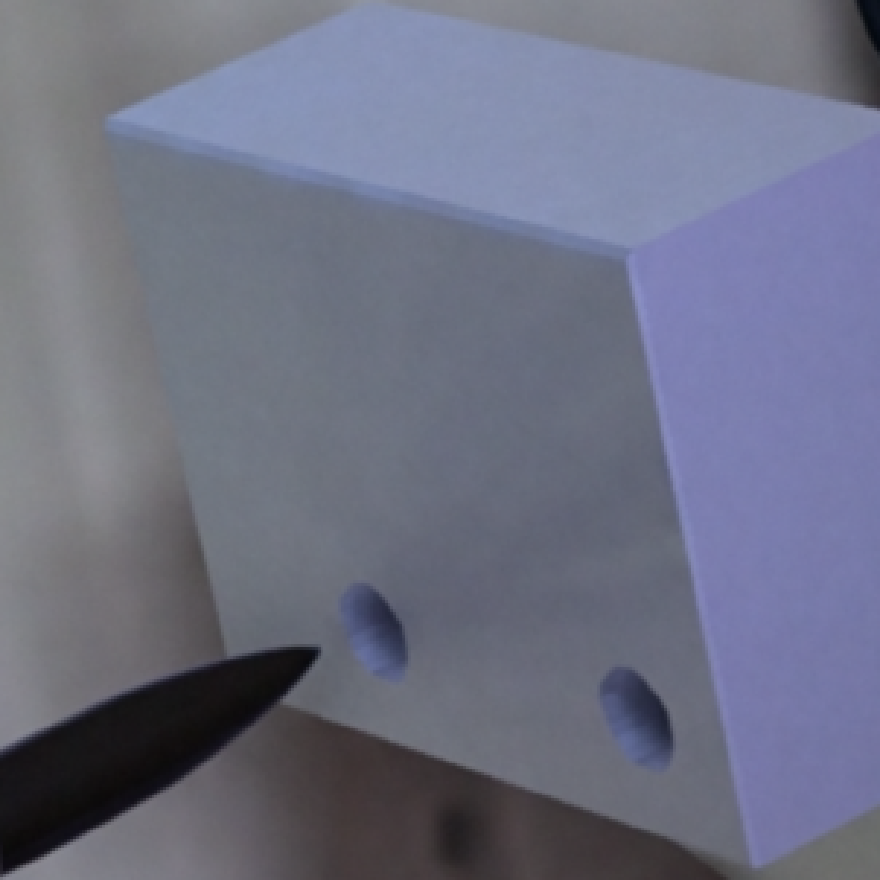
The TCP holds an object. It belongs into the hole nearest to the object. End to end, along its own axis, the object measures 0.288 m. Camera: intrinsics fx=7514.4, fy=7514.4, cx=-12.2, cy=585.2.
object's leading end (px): [319, 649]
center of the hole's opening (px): [374, 631]
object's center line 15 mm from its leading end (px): [170, 725]
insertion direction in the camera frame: [0.80, -0.38, 0.46]
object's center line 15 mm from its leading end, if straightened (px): [168, 723]
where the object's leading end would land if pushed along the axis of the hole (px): [333, 642]
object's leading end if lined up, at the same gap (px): [360, 638]
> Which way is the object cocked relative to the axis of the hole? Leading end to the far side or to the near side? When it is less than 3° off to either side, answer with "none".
none
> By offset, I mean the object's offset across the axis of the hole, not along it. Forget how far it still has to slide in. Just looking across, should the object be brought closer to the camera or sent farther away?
closer
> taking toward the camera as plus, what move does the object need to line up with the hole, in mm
+6.6 mm
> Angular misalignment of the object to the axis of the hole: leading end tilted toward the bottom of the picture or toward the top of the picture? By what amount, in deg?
0.8° up
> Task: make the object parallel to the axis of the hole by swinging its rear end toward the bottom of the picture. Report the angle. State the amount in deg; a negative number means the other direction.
-0.8
